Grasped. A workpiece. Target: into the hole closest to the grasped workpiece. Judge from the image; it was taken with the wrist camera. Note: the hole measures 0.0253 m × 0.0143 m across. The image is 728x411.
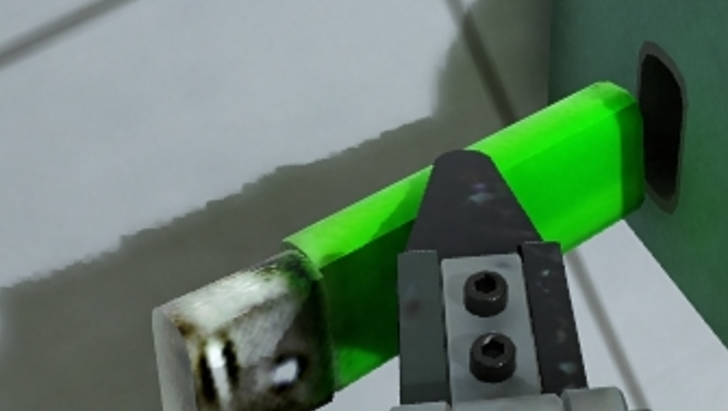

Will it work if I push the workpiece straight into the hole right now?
No. Swing the workpiece's rear end 11° toward the top of the picture and 13° further from the camera, pivoting on its leading end. Twist it 6° clockwise, as seen from its rear end. Shift the workpiece 1 mm toward the top of the picture and 5 mm nearer to the camera. Then push it straight in.
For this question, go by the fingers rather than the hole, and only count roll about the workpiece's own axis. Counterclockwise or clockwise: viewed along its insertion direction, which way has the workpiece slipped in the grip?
It has slipped counterclockwise in the grip.
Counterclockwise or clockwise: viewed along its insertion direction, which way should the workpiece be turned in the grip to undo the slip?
It should be turned clockwise in the grip.
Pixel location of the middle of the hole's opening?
[658, 128]
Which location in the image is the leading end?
[619, 145]
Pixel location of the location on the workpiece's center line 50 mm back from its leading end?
[371, 275]
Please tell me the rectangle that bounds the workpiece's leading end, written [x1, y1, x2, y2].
[593, 81, 645, 207]
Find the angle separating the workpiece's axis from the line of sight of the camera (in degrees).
54°
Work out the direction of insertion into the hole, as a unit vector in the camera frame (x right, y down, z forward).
[0.89, -0.16, 0.43]
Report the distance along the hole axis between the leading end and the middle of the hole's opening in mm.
6 mm
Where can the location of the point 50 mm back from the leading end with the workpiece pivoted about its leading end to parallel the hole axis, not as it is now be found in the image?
[329, 216]
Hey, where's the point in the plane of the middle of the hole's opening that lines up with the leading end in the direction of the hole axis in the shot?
[647, 138]
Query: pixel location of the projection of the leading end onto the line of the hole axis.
[629, 135]
